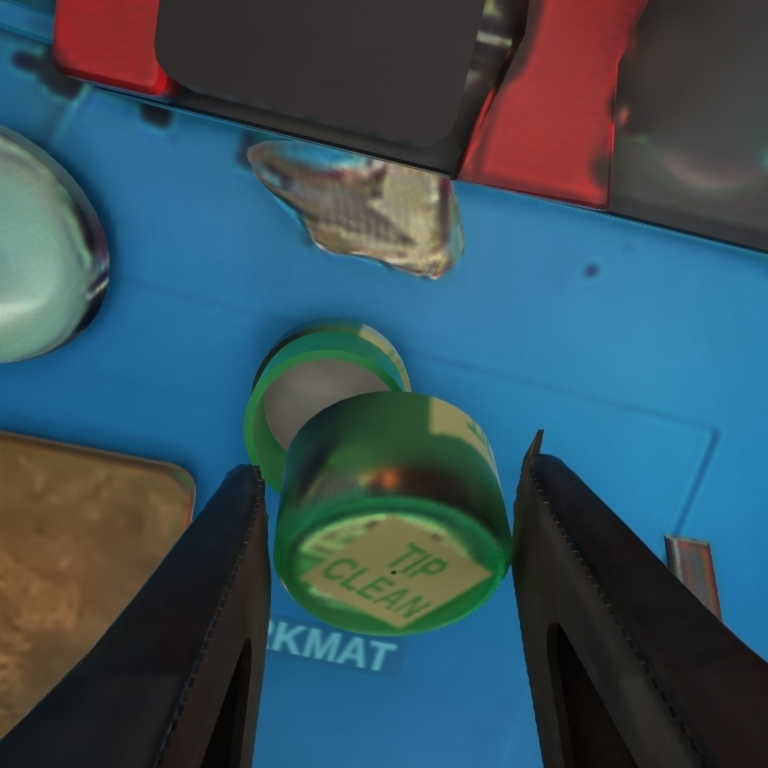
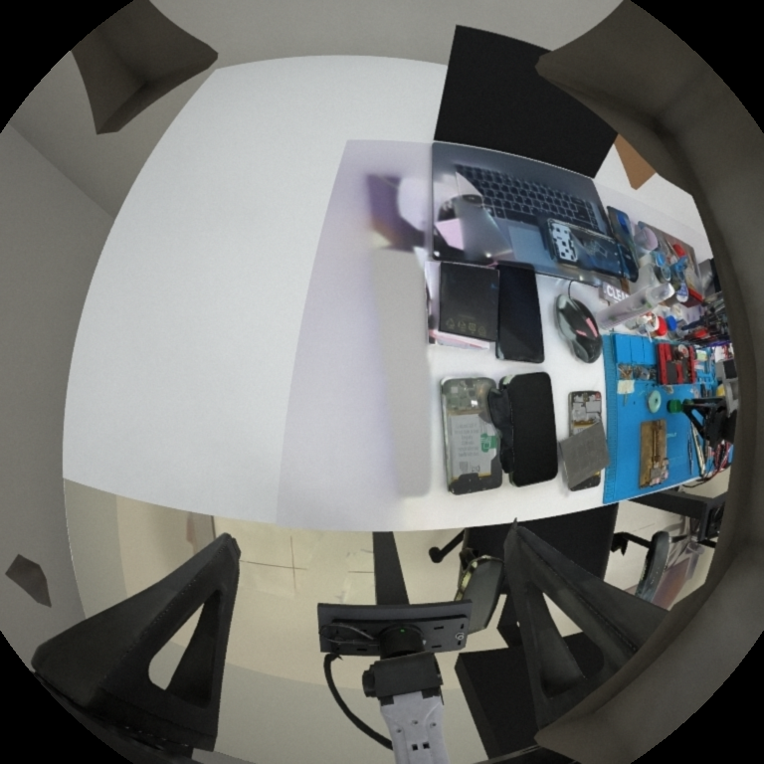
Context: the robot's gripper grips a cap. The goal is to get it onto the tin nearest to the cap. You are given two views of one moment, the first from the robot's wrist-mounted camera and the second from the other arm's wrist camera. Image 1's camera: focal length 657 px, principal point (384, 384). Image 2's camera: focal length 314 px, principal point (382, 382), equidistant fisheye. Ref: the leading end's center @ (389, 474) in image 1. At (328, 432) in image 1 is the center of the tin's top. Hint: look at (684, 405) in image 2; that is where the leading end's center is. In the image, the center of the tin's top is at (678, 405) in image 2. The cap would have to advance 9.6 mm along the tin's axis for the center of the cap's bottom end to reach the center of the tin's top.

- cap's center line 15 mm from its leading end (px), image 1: (393, 559)
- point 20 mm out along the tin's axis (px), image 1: (322, 488)
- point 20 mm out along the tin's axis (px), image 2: (686, 405)
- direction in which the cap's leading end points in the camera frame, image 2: [-0.11, -0.22, 0.97]
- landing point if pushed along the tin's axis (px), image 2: (680, 406)
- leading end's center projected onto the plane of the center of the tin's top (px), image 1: (386, 449)
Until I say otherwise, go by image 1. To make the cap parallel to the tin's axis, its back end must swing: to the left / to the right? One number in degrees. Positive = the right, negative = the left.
+1
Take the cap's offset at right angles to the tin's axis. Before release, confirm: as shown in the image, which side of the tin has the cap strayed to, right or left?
Right
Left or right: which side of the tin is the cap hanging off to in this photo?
right
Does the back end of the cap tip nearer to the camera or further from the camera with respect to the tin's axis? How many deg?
further, 20°
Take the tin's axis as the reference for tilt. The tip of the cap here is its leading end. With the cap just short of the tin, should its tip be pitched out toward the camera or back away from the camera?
Back away from the camera
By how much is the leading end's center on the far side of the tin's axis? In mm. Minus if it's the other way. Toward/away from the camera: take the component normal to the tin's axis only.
+3
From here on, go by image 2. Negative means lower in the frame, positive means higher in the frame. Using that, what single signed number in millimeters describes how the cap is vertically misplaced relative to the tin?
-1 mm
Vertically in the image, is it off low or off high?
Low
